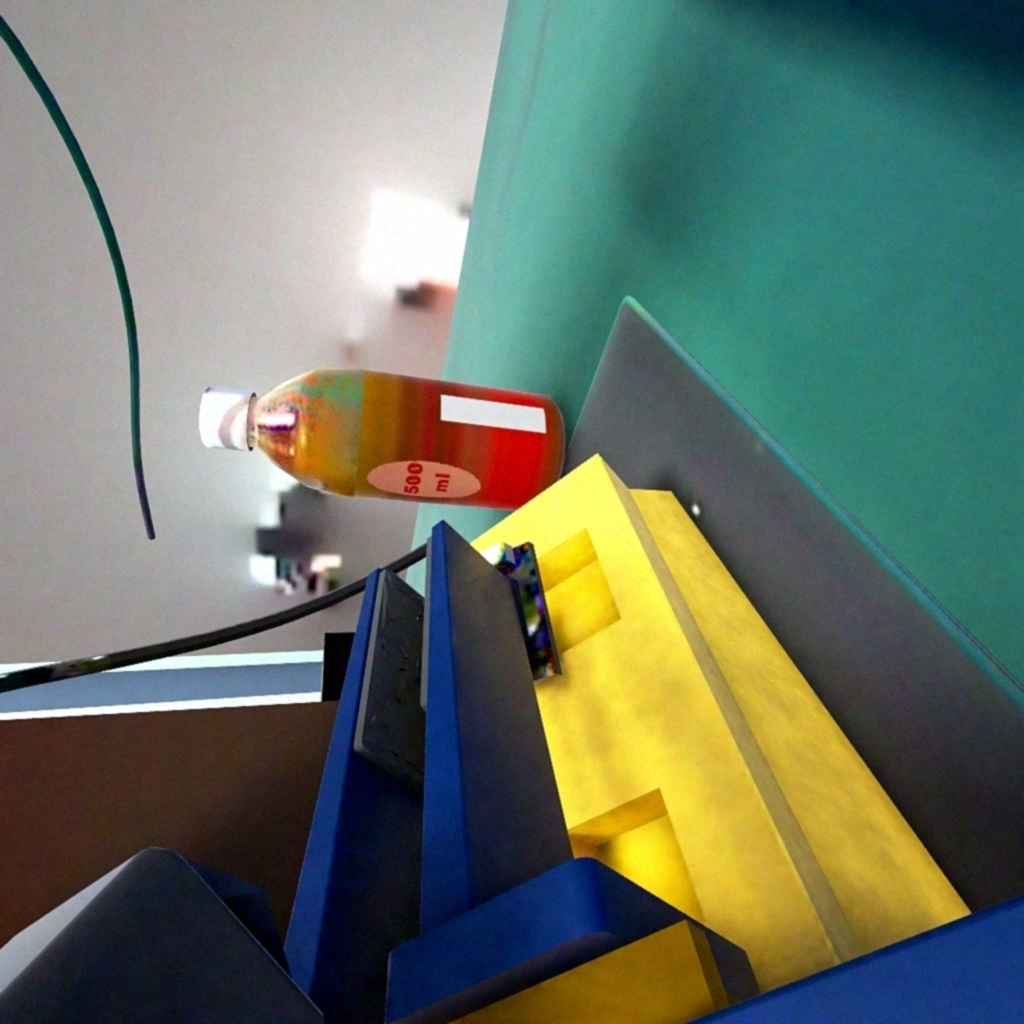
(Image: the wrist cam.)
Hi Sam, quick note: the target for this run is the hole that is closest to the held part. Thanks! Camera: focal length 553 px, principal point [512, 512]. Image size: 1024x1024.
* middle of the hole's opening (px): [551, 600]
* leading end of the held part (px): [489, 626]
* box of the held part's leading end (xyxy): [430, 544, 562, 711]
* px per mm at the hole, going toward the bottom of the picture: 3.2
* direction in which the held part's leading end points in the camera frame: [0.51, 0.33, 0.79]
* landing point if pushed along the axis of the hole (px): [526, 651]

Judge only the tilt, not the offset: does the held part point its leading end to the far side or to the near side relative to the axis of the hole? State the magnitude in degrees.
17° to the far side

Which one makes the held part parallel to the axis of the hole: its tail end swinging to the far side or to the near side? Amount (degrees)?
17° to the far side

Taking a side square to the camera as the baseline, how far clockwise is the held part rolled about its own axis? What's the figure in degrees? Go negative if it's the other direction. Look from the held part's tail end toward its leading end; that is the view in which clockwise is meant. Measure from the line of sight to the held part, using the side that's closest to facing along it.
-32

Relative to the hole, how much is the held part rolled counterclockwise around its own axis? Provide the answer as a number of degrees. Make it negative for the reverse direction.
-11

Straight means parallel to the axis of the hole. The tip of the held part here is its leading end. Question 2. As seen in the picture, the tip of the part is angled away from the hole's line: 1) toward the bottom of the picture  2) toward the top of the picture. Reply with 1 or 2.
2

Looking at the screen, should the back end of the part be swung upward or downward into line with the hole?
upward
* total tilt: 18°
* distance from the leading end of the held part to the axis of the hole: 0.017 m
